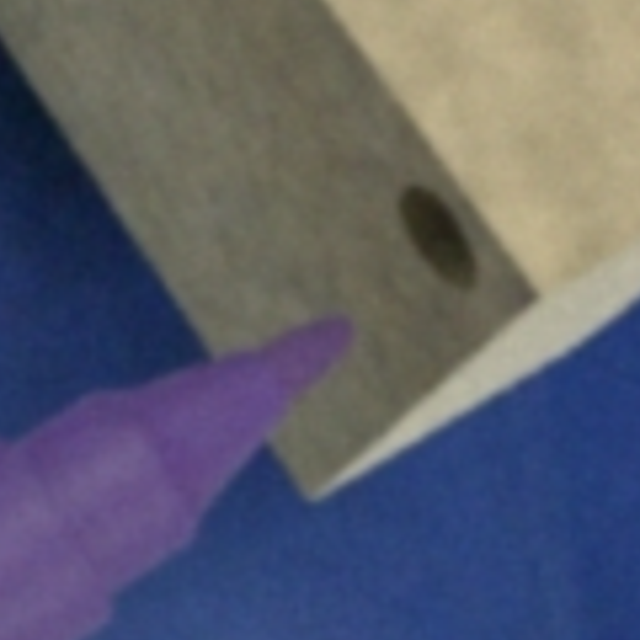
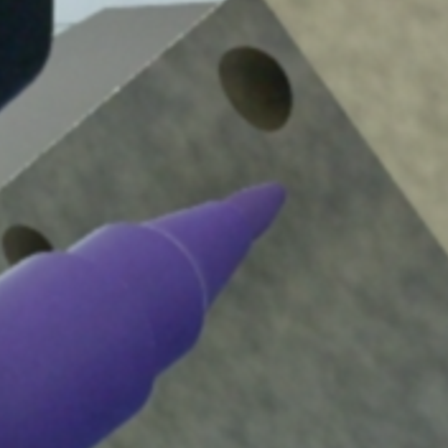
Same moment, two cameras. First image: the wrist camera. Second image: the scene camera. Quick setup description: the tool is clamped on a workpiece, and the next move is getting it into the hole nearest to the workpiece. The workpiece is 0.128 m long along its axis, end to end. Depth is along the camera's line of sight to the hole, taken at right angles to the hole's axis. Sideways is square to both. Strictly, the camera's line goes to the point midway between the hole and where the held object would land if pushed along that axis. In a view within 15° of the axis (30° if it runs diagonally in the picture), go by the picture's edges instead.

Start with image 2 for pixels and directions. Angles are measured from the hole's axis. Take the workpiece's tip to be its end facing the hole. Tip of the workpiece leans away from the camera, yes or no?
Yes
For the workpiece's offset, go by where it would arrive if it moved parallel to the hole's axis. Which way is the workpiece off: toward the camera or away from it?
Toward the camera, 1.3 mm.
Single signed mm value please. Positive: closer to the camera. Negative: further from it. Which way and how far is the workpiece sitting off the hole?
1.3
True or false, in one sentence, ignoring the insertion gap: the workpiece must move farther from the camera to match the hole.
True, it must move farther from the camera.
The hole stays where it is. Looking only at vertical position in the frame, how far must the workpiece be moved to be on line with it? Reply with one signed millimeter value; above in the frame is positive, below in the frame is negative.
+8.8 mm
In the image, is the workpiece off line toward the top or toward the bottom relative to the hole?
Toward the bottom
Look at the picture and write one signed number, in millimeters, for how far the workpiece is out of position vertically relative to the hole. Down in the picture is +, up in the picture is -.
+8.8 mm
